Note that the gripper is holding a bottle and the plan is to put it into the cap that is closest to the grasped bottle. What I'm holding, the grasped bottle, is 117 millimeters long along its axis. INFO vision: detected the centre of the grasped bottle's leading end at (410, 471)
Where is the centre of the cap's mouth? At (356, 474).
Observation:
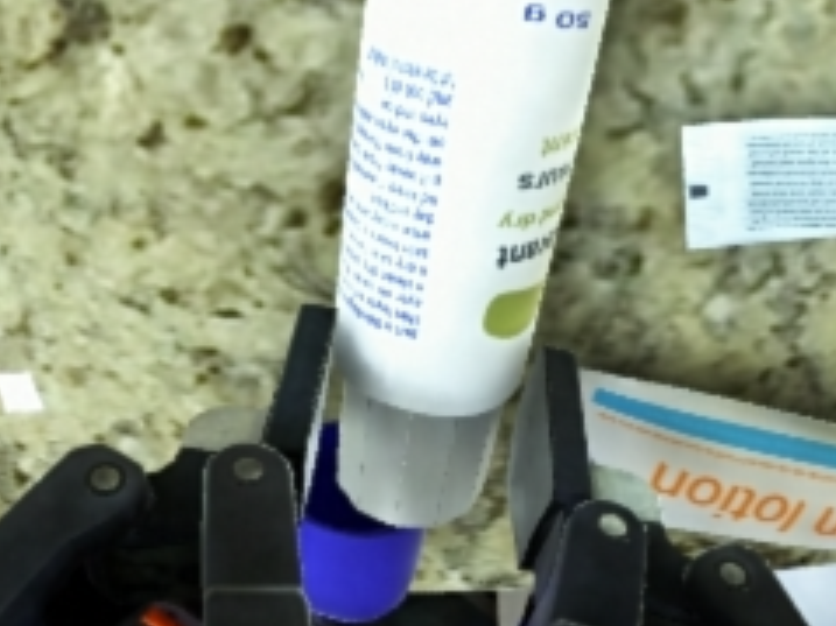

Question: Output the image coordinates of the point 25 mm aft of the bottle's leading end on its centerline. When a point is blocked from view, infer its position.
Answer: (423, 385)
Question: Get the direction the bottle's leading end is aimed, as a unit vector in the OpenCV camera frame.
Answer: [-0.15, 0.80, 0.58]
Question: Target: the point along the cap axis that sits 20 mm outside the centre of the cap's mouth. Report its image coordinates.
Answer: (364, 409)
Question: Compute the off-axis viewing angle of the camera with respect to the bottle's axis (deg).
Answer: 44
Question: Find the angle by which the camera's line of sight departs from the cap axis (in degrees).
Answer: 44
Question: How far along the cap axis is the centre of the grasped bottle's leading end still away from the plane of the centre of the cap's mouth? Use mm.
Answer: 7.2 mm
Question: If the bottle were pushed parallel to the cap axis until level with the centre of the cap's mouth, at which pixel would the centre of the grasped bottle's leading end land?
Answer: (406, 493)
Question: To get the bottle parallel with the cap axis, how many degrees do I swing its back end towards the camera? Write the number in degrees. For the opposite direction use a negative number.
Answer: -1
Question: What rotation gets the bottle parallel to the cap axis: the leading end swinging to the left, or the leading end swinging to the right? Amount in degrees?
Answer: 1° left
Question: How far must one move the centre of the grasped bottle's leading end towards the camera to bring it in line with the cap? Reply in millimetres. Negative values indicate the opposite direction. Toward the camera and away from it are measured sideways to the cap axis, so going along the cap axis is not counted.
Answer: -3.7
